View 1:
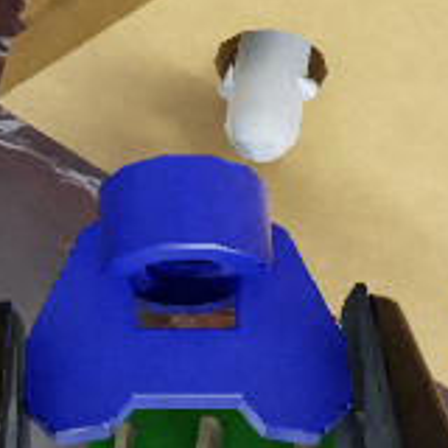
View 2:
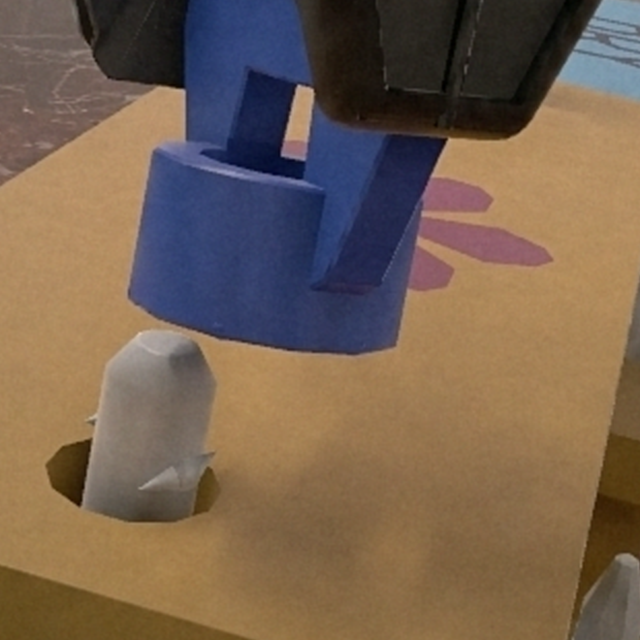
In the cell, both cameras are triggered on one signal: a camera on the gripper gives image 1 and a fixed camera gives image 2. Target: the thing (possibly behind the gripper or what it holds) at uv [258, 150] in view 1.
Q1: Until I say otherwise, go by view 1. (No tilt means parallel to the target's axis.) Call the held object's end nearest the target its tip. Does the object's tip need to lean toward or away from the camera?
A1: It needs to lean away from the camera.
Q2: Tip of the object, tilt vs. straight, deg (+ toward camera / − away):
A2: 4.5°
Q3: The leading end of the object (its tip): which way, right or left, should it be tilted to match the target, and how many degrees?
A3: Right, 10.2°
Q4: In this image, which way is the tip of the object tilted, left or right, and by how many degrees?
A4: Left, 10.2 degrees
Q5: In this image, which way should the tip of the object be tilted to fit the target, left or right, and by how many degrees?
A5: Right, 10.2 degrees
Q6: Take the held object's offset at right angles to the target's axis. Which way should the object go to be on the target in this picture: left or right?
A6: right
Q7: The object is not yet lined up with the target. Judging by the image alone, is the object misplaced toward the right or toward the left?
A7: Toward the left
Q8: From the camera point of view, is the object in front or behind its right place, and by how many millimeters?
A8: Behind, 3.8 mm
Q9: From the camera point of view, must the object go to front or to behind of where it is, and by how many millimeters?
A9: To front, 3.8 mm
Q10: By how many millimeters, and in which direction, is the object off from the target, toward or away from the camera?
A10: 3.8 mm away from the camera
